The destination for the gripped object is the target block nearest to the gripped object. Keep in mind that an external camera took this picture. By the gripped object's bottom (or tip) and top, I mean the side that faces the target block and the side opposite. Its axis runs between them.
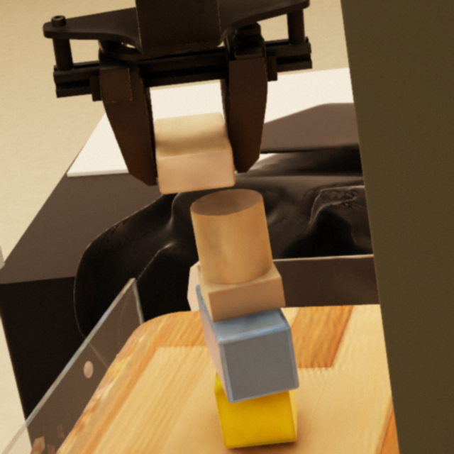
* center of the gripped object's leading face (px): x=194, y=170
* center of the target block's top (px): x=226, y=201
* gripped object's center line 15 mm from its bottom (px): x=190, y=133
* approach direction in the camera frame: [0.16, 0.92, 0.36]
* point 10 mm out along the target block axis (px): x=222, y=178
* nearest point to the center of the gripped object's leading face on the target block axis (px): x=221, y=173
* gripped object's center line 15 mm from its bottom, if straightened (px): x=188, y=134
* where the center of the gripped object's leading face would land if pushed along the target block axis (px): x=199, y=198
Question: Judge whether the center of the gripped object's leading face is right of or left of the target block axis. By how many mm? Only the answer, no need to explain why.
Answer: left, 10.2 mm
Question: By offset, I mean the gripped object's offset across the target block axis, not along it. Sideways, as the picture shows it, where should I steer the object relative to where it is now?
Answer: Further right
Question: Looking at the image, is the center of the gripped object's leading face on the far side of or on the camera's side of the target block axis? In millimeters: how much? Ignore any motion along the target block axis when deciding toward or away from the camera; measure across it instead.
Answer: far side, 9.8 mm
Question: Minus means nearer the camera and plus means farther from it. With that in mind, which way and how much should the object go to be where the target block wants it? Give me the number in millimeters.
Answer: -9.8 mm
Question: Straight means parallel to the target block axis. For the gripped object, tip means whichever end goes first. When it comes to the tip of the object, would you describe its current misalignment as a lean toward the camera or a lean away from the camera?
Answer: Toward
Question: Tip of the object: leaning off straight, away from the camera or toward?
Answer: Toward
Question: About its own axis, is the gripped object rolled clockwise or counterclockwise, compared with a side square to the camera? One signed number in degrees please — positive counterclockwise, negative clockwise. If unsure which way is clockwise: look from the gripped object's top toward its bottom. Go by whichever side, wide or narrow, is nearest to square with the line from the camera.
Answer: 0.7
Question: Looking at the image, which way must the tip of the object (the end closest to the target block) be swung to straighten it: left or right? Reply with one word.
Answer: right
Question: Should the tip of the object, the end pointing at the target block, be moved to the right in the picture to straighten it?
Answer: Yes
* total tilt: 4.4 deg
